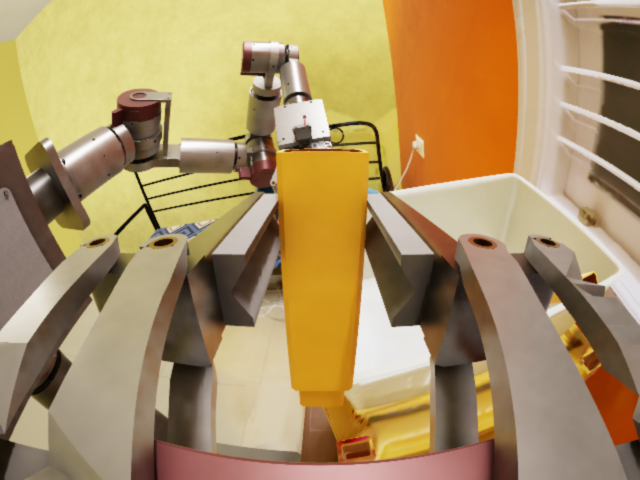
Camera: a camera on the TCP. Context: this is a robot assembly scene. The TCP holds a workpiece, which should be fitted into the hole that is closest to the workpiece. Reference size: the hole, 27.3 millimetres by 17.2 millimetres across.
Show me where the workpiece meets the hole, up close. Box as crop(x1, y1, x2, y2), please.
crop(200, 240, 440, 480)
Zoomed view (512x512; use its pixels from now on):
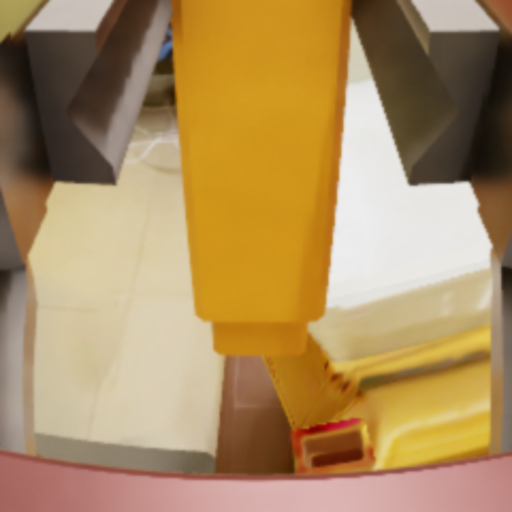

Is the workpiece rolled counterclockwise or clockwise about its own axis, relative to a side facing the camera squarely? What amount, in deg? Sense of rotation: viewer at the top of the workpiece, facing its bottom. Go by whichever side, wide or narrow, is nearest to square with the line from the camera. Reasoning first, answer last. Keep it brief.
Across its bottom, its midline runs from [214, 333] to [304, 333]
Square to the camera, that would run from [214, 333] to [304, 333]
So it's rolled about 0°
Answer: 0°

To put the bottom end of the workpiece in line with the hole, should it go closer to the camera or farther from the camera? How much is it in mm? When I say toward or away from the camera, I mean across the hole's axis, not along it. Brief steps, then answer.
Bottom at [259, 334], hole at [332, 447]
Gap along the axis ≈ 124.2 mm
Pushed straight in, it lands at [302, 440]
Its miss has a component of 16.5 px farther from the camera
Scale that way ≈ 1.96 px/mm
Offset = 16.5 / 1.96 = 8.4 mm
Answer: 8.4 mm closer

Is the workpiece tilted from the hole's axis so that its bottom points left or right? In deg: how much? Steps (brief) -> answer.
Bottom at [259, 334]
50 mm back along its center line: [260, 208]
If it were straight, that would be at [225, 243]
The difference has a component of 43.2 px right
At about 4.28 px/mm, that's 43.2 / 4.28 = 10.1 mm
Its top leans asin(10.1 / 50) = 12° that way, so its bottom points left
Answer: 12° left

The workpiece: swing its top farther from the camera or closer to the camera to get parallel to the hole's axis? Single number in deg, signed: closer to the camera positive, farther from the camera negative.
+10

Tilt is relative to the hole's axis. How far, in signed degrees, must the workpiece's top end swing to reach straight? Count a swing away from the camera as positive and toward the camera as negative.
-10°

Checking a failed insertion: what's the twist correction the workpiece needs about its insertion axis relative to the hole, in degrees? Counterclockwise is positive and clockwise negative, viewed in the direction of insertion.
4°

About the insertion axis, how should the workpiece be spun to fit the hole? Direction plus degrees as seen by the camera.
CCW 4°
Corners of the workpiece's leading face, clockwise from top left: [216, 313], [303, 313], [306, 354], [213, 354]
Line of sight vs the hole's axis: 14°
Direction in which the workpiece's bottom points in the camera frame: [0.00, 0.93, 0.36]
